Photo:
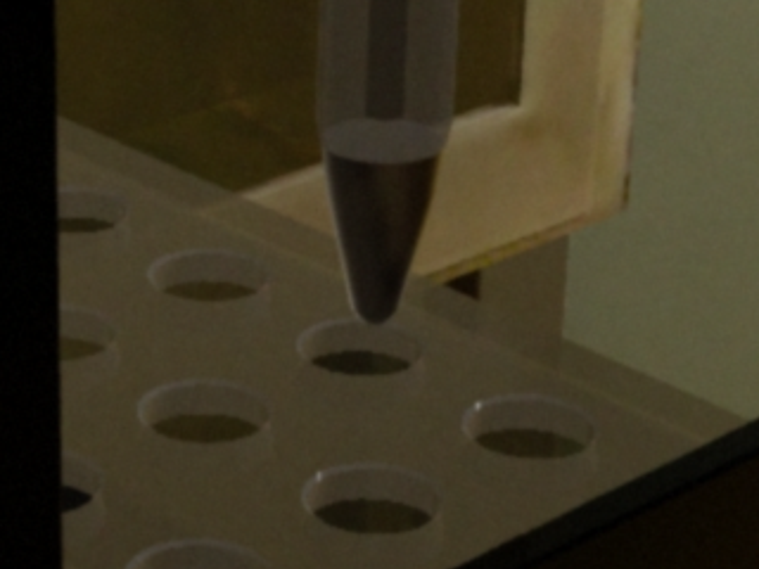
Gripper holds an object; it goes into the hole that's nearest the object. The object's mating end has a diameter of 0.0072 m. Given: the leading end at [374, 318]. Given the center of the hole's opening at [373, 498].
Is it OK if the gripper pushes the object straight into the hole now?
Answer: Yes. It's lined up and straight, so slide it straight in.
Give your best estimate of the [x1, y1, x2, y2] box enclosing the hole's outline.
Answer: [307, 466, 440, 532]
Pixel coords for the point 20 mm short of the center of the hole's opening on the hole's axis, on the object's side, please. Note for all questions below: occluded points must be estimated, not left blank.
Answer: [380, 277]
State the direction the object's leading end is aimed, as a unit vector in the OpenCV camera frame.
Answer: [-0.01, 0.89, 0.46]
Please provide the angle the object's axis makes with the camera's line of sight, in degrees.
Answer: 65°
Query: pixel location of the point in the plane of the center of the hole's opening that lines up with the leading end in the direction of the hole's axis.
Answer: [369, 495]
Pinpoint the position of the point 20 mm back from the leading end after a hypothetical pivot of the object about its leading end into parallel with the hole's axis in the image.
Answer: [381, 80]
